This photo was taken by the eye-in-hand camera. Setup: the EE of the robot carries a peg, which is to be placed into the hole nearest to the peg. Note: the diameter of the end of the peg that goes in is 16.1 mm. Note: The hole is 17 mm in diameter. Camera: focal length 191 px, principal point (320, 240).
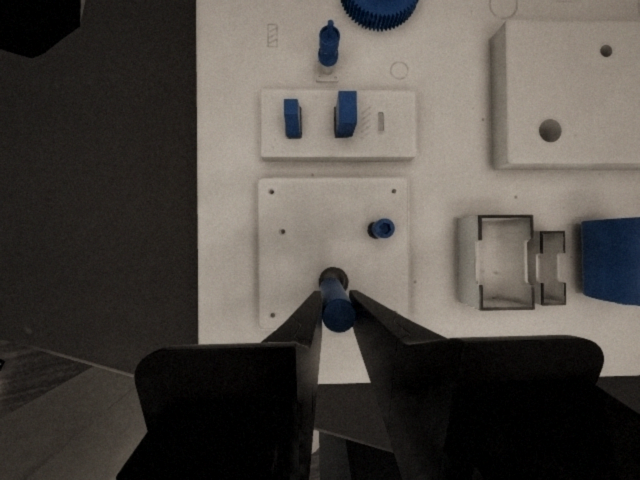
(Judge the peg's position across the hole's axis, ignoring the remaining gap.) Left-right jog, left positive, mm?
-2.2 mm
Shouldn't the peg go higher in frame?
Yes
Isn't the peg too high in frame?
No
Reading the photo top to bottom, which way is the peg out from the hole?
Toward the bottom
